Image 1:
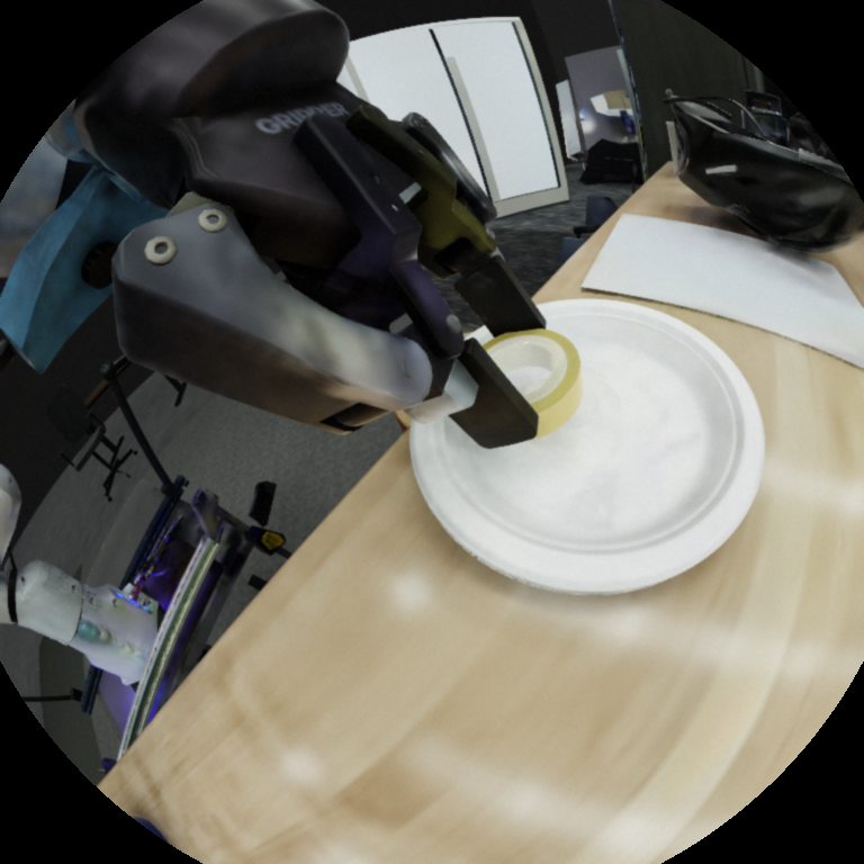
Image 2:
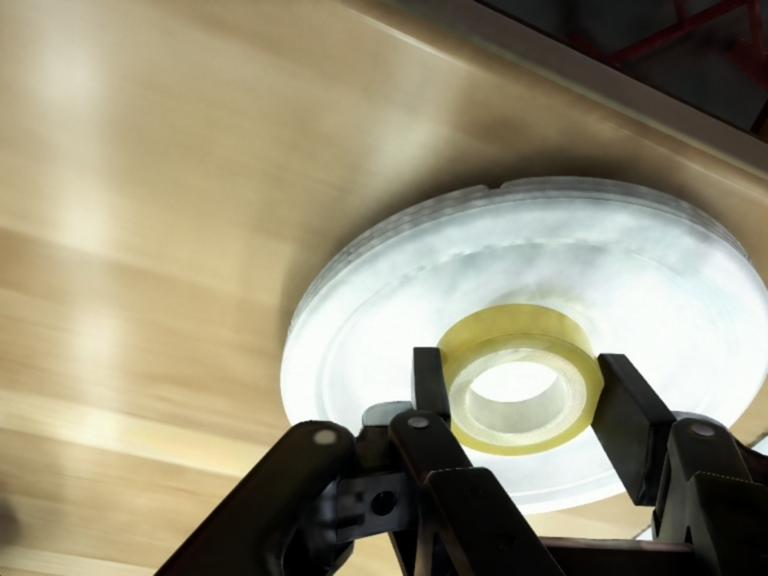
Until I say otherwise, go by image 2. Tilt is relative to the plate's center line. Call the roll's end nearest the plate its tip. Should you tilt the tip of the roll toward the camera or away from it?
toward
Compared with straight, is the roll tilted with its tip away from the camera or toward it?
It's tilted with its tip away from the camera.
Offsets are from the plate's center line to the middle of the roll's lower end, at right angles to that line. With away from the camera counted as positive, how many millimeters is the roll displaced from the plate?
-27.0 mm
